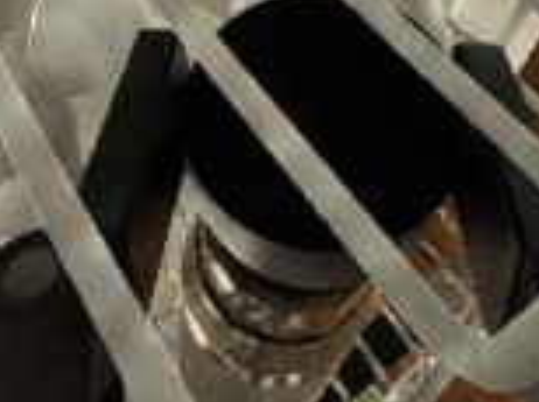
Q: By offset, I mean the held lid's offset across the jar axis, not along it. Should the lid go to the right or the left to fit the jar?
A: It should go to the left.

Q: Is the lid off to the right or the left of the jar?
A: It's off to the right.

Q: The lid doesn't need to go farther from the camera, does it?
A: Yes, it does.

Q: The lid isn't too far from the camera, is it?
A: No, it isn't.

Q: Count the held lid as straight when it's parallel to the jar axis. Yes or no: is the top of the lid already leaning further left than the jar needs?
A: yes

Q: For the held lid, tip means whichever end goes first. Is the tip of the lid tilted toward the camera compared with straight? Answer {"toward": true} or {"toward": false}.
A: {"toward": false}

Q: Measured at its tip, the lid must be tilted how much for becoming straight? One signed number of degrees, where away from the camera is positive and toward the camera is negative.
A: -7.1°
